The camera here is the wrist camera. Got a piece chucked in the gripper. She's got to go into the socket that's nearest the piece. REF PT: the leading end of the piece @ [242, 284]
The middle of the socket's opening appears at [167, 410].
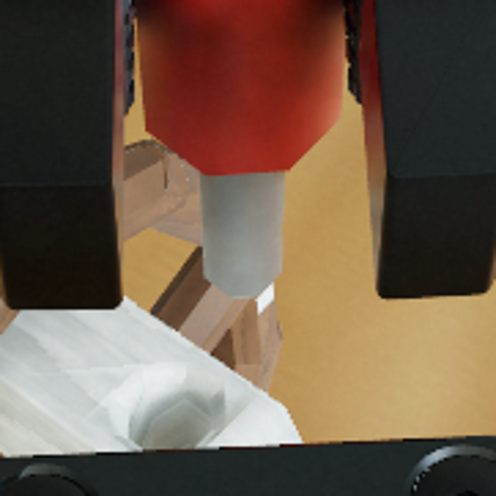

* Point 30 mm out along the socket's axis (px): [145, 162]
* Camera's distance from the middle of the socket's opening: 15.8 cm
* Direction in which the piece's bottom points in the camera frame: [-0.01, 0.61, 0.79]
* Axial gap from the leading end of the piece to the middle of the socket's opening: 13 mm
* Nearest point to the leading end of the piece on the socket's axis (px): [159, 311]
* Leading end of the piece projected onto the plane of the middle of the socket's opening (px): [246, 383]
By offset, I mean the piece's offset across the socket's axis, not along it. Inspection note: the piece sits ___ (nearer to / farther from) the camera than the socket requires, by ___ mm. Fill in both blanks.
Farther from, 2 mm
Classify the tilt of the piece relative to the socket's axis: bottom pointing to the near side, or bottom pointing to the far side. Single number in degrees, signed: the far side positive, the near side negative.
11
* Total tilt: 11°
